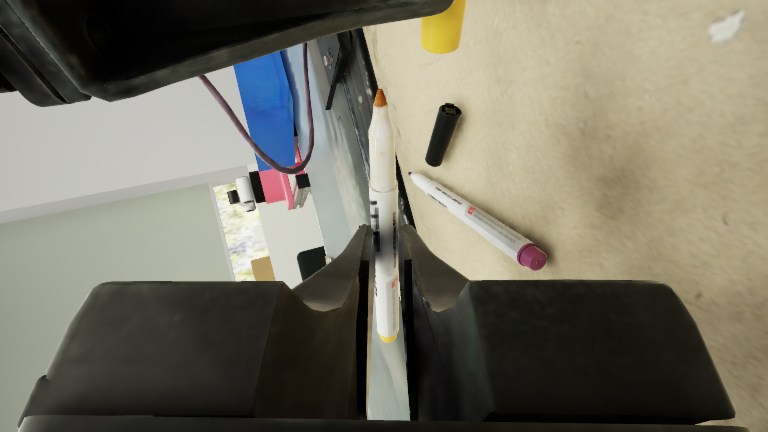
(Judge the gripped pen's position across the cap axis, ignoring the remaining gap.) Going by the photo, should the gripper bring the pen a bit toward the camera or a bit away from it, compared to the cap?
A bit away from the camera, 9.1 mm.
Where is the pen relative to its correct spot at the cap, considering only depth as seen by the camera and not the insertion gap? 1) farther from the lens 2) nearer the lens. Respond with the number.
2
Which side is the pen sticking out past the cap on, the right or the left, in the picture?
left
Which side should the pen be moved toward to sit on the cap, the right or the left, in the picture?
right
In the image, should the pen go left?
No
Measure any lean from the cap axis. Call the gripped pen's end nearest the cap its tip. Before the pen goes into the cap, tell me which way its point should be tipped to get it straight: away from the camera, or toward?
Toward
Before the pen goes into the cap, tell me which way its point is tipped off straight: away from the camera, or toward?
Away
